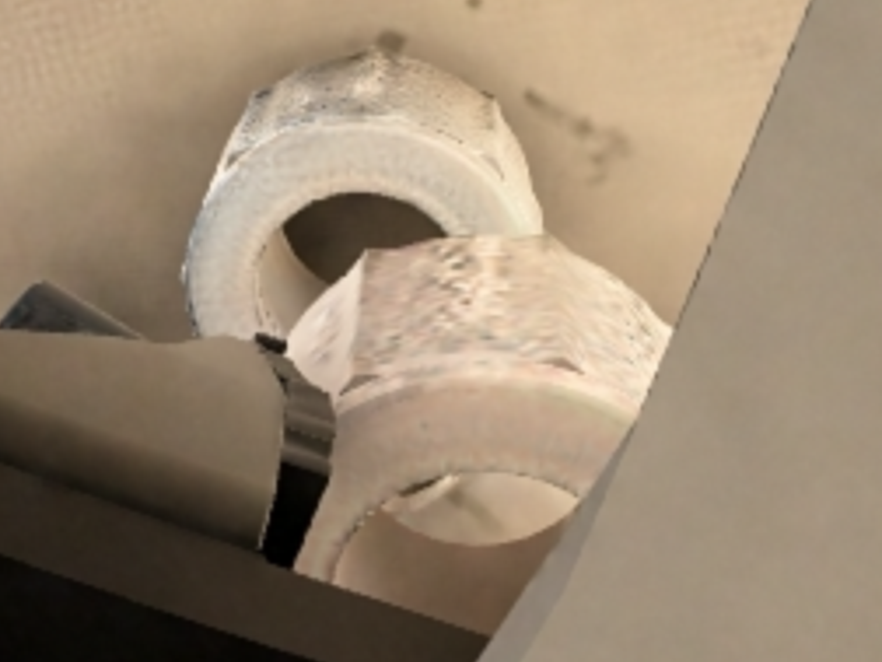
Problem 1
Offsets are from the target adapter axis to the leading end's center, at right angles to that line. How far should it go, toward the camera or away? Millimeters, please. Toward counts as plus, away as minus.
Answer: -2.6 mm

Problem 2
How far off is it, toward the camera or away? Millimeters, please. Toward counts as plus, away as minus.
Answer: +2.6 mm

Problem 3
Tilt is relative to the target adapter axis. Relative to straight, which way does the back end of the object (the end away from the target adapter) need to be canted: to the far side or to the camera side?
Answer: Camera side

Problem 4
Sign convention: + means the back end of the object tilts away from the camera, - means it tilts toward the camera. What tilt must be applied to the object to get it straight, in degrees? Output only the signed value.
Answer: -2

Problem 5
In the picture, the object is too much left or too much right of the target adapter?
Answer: Too much right

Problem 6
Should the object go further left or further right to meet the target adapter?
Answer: left
